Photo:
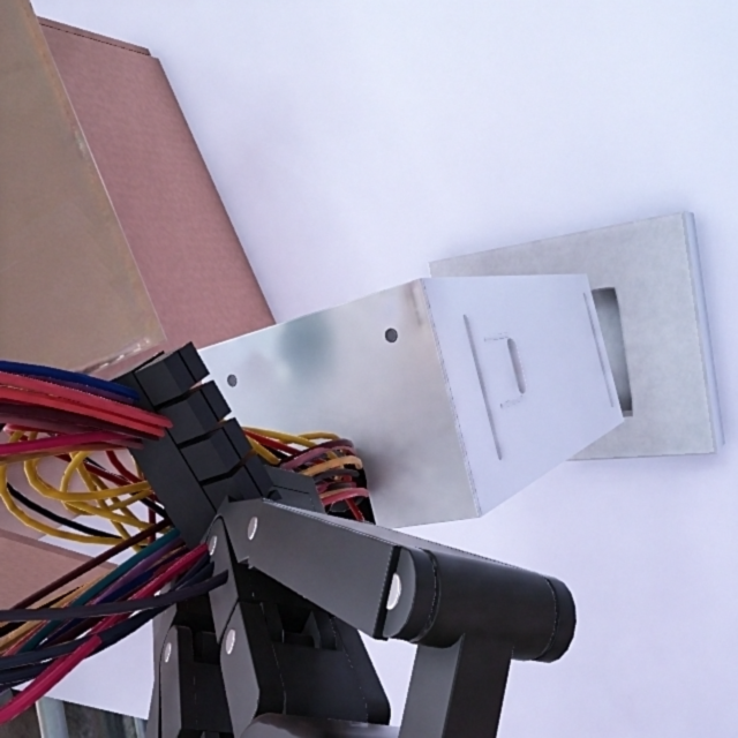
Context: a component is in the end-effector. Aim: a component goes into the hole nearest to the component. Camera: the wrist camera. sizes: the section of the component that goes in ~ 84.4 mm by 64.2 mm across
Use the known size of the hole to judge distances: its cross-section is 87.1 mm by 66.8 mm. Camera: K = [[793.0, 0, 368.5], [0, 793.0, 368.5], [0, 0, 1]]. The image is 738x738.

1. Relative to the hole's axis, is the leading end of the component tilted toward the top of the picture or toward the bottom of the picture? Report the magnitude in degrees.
1 deg down
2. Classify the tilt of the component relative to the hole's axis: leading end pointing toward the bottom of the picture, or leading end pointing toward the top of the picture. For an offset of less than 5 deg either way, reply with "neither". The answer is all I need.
neither
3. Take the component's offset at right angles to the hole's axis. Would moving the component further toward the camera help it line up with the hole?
No
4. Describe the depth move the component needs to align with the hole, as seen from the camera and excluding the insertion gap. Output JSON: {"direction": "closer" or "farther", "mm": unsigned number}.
{"direction": "farther", "mm": 13.3}
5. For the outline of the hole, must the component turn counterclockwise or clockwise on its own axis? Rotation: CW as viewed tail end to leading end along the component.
clockwise
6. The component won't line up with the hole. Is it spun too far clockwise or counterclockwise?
It's spun 6° too far counterclockwise.
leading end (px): [514, 368]
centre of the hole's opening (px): [542, 360]
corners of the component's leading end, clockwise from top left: [417, 322], [586, 273], [624, 421], [449, 452]
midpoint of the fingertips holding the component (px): [217, 471]
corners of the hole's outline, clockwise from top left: [459, 310], [616, 285], [634, 416], [477, 428]
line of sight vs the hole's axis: 20 deg
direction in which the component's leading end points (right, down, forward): [0.52, -0.11, 0.85]
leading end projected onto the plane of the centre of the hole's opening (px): [565, 351]
